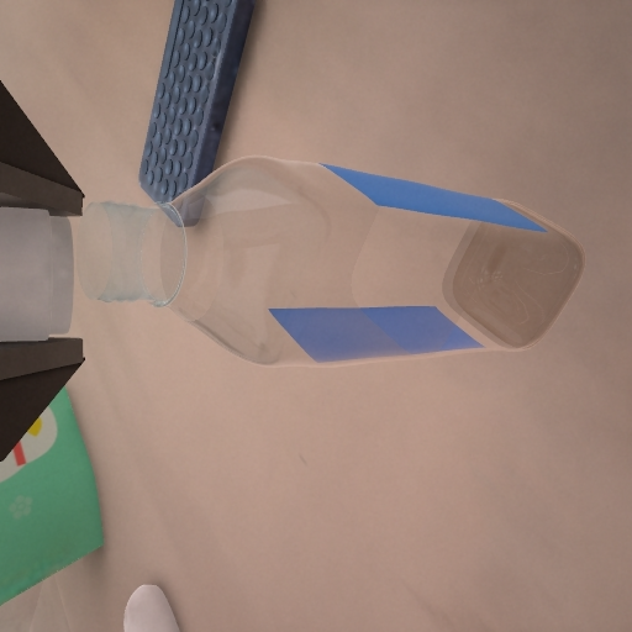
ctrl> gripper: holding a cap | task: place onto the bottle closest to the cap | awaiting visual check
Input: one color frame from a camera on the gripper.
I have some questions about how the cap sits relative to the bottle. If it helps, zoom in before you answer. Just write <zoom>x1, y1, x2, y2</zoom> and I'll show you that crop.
<zoom>0, 170, 270, 440</zoom>
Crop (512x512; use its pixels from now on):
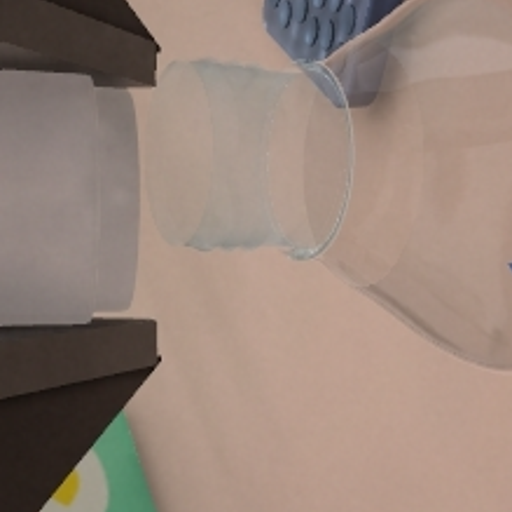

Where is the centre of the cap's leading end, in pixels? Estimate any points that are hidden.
[127, 200]

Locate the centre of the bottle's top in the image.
[191, 154]

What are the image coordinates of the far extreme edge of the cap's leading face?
[116, 198]

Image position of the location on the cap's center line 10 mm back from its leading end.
[43, 198]

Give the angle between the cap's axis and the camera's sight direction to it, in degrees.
84°

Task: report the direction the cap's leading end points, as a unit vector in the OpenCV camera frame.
[0.88, 0.00, 0.47]

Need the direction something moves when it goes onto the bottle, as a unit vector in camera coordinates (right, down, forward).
[0.76, -0.02, 0.65]

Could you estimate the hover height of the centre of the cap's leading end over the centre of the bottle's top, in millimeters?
8.6 mm

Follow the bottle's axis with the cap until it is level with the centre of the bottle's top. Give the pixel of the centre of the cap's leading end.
[192, 202]

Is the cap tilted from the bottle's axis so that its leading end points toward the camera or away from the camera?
Toward

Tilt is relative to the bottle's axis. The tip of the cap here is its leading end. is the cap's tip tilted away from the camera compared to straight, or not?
no

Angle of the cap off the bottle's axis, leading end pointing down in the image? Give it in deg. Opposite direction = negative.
0

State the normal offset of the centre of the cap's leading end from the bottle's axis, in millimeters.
6.5 mm
